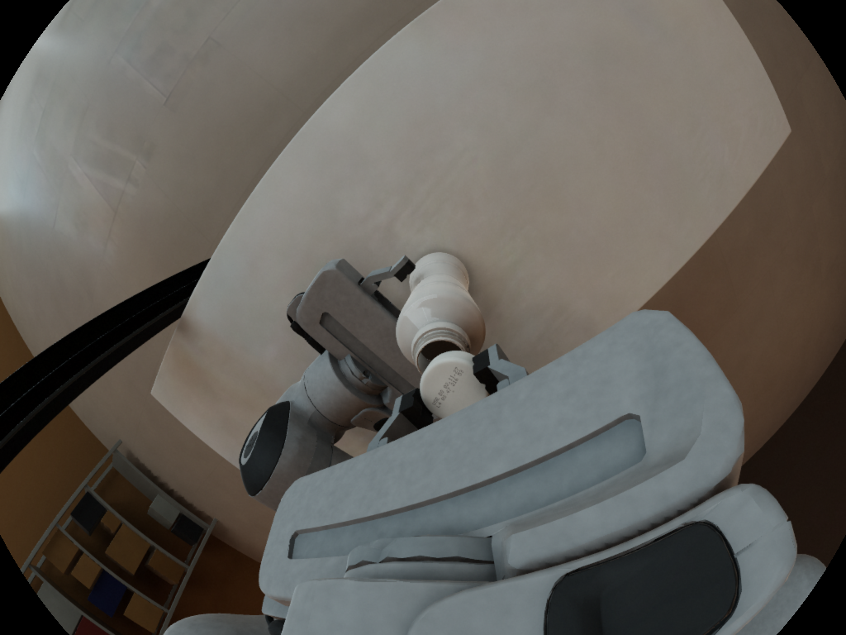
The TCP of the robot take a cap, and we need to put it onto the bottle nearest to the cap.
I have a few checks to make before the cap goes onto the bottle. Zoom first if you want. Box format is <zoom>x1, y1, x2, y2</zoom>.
<zoom>390, 290, 530, 430</zoom>
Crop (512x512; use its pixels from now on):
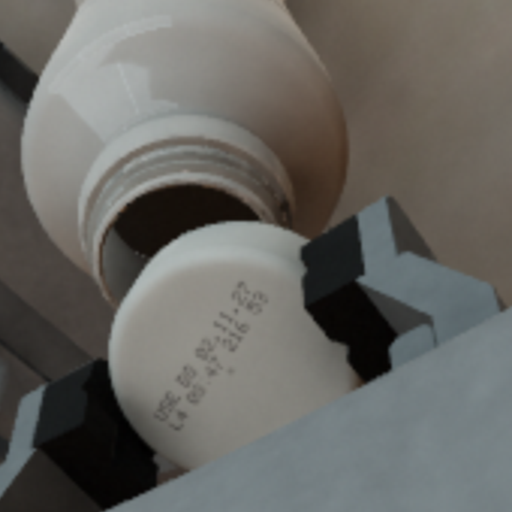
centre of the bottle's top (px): (188, 263)
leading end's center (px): (246, 339)
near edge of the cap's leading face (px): (246, 220)
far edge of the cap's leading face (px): (246, 449)
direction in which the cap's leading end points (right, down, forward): [0.26, -0.20, 0.94]
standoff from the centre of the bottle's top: 2.48 cm
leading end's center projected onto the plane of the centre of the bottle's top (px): (238, 257)
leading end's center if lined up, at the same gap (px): (190, 346)
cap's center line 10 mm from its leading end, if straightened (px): (250, 378)
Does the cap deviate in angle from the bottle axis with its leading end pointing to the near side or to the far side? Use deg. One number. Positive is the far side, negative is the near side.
12
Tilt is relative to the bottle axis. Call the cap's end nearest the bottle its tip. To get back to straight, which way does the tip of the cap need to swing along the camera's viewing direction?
Toward the camera
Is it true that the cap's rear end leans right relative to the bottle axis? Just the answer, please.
no
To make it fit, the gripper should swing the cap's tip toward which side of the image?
Left
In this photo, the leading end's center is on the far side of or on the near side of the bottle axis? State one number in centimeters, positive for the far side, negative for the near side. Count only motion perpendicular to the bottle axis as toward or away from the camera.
-0.05
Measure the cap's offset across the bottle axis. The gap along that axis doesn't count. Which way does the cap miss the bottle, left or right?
right
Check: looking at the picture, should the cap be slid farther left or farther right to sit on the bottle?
Farther left
